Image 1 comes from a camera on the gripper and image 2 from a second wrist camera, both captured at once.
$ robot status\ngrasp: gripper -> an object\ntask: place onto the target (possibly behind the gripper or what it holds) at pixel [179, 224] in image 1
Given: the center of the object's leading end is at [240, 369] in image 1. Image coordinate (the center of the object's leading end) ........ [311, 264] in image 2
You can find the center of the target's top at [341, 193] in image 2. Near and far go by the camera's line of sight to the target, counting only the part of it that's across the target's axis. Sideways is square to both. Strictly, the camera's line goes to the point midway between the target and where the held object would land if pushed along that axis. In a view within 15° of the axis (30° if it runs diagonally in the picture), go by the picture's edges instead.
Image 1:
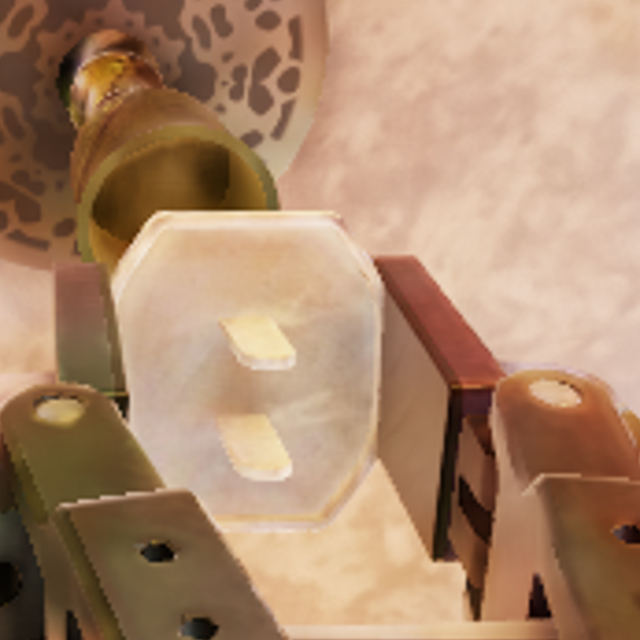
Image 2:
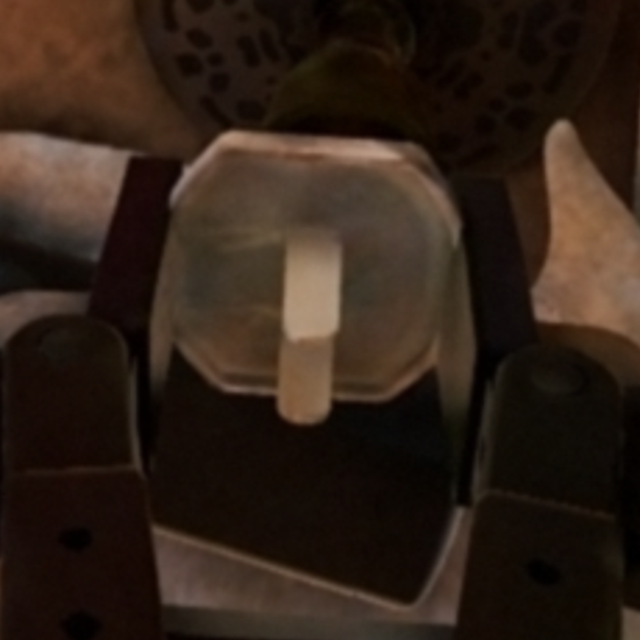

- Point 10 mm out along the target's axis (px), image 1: [193, 252]
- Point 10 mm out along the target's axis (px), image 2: [335, 228]
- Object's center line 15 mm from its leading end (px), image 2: [307, 355]
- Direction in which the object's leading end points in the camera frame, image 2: [0.06, -0.63, 0.77]
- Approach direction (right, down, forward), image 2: [0.12, -0.45, 0.88]
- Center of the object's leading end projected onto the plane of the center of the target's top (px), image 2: [331, 151]
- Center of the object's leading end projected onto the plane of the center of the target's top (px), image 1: [190, 265]
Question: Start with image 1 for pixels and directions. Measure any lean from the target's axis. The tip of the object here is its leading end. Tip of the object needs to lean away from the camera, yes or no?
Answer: No
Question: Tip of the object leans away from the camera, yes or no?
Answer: Yes
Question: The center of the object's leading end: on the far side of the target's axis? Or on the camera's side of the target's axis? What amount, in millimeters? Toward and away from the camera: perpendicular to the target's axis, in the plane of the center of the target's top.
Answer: Far side, 6.6 mm
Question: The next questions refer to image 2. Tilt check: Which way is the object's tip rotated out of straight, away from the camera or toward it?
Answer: The tip is rotated 12° toward the camera.
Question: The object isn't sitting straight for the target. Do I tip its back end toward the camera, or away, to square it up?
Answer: Toward
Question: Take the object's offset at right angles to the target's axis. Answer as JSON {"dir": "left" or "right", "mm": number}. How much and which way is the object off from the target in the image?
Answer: {"dir": "left", "mm": 2.3}
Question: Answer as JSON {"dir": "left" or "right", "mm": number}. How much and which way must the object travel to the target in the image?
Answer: {"dir": "right", "mm": 2.3}
